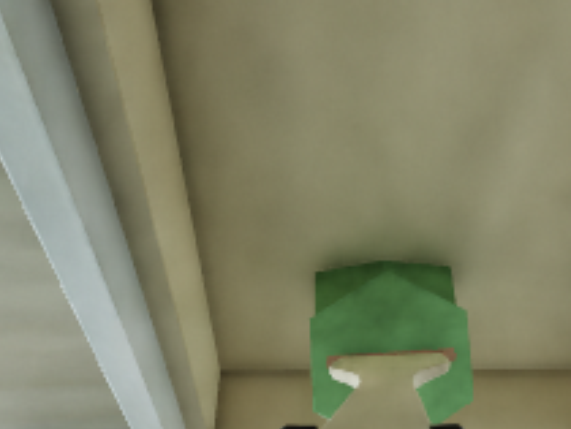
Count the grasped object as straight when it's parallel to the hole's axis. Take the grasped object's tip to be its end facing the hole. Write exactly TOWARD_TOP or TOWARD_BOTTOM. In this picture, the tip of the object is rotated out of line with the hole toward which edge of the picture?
TOWARD_TOP
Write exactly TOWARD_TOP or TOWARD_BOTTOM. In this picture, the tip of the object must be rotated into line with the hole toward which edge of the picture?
TOWARD_BOTTOM
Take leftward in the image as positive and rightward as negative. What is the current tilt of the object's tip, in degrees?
-2.5°
